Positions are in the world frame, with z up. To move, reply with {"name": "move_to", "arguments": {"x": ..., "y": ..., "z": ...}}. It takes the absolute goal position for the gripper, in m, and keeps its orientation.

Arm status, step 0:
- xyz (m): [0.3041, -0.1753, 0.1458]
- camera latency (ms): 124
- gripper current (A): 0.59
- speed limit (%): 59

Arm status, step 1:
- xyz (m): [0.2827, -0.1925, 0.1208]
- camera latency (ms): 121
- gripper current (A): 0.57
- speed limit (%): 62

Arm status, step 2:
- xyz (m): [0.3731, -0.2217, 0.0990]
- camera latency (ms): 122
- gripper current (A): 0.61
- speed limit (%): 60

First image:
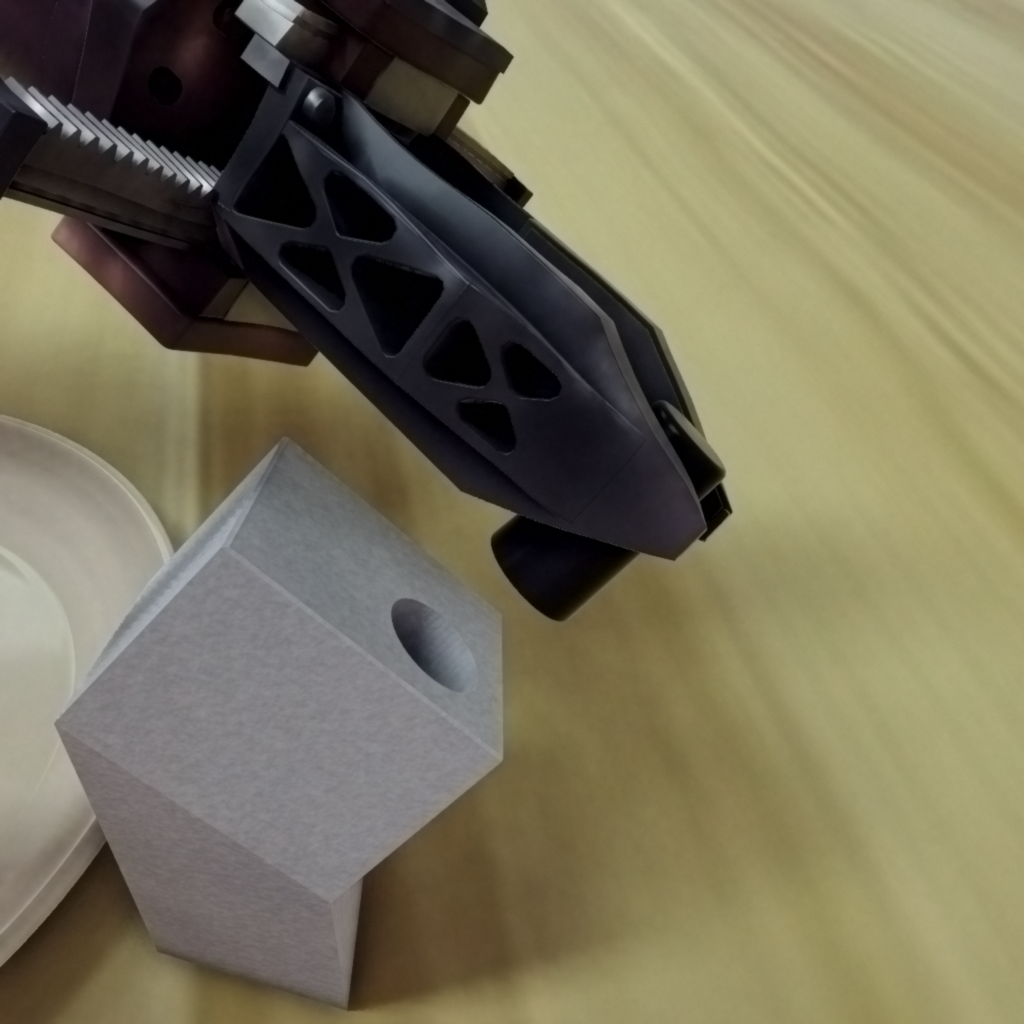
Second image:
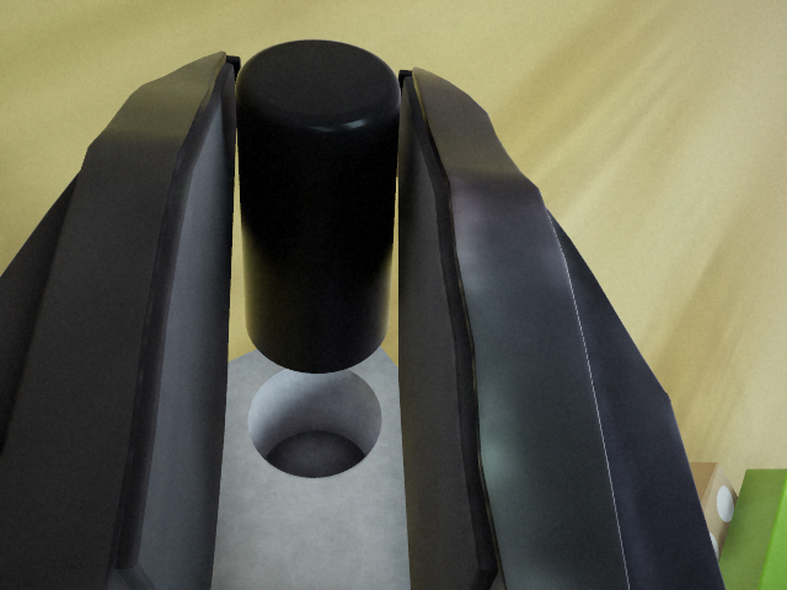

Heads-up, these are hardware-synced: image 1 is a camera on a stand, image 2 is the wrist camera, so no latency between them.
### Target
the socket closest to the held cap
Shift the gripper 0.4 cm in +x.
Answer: {"name": "move_to", "arguments": {"x": 0.3771, "y": -0.2217, "z": 0.0990}}
